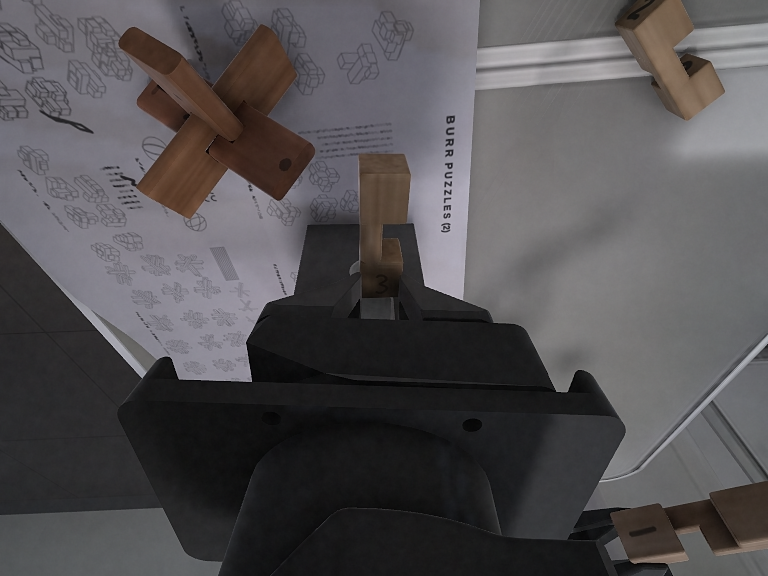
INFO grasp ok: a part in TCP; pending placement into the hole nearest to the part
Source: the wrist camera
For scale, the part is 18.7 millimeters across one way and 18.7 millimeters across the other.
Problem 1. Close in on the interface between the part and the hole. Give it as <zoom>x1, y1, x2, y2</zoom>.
<zoom>230, 160, 480, 410</zoom>
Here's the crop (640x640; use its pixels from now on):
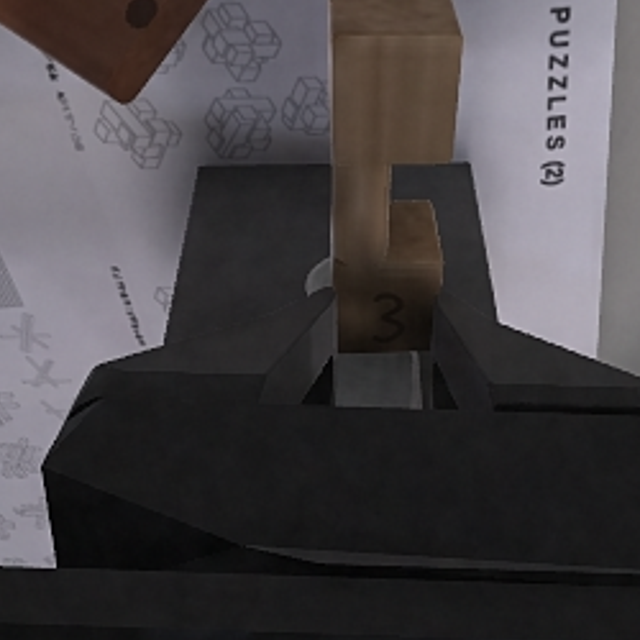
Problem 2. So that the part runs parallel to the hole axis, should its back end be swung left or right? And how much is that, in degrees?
Left, 1°
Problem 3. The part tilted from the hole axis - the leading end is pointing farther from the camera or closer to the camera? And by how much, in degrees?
0°
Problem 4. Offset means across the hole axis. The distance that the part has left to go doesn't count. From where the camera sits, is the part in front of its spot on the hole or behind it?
behind
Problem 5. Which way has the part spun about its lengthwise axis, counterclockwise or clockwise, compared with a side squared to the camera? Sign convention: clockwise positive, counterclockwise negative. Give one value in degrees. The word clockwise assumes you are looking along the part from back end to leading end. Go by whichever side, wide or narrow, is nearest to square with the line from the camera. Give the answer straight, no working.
-6
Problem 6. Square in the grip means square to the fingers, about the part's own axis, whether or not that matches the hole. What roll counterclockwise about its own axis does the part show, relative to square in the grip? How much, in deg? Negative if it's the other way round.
6
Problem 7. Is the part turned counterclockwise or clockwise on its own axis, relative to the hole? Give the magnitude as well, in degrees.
Counterclockwise, 2°
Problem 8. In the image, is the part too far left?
No
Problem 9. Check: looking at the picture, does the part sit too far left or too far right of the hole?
Too far right
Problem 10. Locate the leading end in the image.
[381, 321]
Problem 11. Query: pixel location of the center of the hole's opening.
[360, 391]
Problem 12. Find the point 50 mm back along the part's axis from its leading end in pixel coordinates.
[390, 81]
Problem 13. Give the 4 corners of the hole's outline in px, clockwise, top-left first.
[307, 354], [412, 352], [418, 431], [304, 433]
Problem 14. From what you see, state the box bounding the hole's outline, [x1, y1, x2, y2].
[304, 352, 418, 433]
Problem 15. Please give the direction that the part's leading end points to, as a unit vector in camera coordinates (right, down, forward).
[-0.04, 0.74, 0.67]
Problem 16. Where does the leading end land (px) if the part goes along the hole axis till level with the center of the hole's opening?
[381, 375]
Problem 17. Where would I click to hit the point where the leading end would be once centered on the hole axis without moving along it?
[359, 336]
